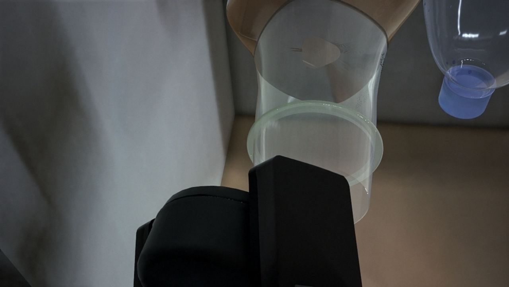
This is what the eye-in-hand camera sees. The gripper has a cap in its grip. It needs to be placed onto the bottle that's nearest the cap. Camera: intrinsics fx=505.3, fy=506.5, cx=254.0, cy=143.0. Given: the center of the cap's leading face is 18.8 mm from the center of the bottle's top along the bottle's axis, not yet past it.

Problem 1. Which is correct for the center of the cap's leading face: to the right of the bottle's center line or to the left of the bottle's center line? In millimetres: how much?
Left, 15 mm
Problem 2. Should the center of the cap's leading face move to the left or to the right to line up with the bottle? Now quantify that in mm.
Right, 15 mm
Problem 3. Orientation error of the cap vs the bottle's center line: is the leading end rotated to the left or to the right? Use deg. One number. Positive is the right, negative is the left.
11
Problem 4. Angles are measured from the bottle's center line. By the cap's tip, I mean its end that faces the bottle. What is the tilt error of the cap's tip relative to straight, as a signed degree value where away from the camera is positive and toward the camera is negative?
+2°
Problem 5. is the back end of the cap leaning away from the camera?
no
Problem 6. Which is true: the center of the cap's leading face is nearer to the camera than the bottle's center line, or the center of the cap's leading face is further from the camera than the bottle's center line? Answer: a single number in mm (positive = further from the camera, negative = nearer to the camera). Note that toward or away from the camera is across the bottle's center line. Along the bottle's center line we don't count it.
-9
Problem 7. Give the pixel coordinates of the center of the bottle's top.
[310, 203]
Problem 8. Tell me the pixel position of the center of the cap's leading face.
[243, 242]
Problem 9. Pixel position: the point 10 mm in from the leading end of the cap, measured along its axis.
[228, 280]
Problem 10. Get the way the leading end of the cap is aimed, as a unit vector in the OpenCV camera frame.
[0.30, -0.70, 0.65]
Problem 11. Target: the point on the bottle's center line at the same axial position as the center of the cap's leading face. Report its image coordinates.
[306, 268]
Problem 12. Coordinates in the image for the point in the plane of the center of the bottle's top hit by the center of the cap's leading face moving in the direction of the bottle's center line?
[253, 176]
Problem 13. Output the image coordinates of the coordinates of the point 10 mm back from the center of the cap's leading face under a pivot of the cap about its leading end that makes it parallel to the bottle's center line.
[237, 283]
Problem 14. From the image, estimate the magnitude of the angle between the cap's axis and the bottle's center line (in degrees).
11°
